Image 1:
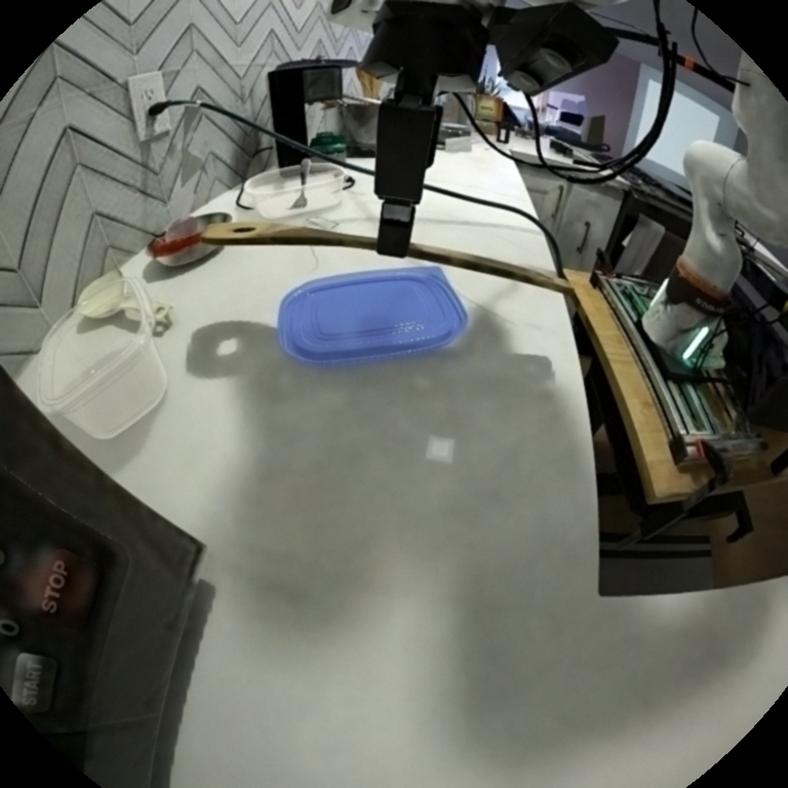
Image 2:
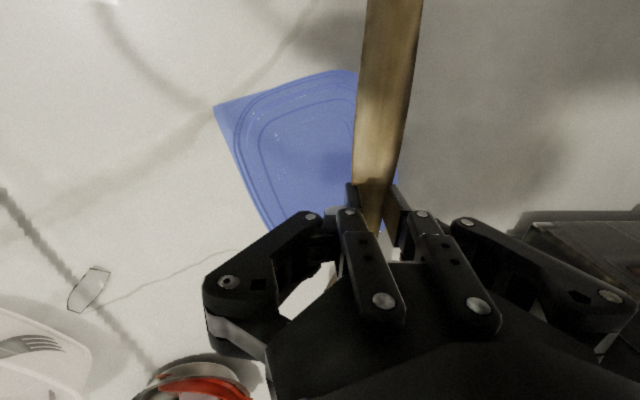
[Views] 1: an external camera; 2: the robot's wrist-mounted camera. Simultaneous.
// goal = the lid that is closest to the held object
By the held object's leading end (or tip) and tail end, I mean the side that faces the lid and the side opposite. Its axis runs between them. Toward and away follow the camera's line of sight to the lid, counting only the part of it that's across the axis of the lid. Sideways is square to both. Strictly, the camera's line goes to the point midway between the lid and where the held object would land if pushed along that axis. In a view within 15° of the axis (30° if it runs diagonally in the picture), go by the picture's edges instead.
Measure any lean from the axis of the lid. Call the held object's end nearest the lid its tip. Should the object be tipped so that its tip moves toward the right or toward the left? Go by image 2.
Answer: Its tip should move toward the left.
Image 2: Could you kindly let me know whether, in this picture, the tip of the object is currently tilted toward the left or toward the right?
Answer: The tip is tilted toward the right.
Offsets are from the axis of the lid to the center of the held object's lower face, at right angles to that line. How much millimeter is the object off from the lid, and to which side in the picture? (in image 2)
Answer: 15.6 mm to the right
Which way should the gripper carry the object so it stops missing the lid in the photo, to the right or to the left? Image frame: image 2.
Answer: It should carry it to the left.
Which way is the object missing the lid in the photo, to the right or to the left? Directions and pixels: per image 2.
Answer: It's missing it to the right.
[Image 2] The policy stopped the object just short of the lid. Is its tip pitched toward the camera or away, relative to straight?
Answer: Its tip is pitched away from the camera.
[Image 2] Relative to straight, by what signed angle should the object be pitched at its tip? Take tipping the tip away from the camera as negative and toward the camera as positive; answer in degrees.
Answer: +12°
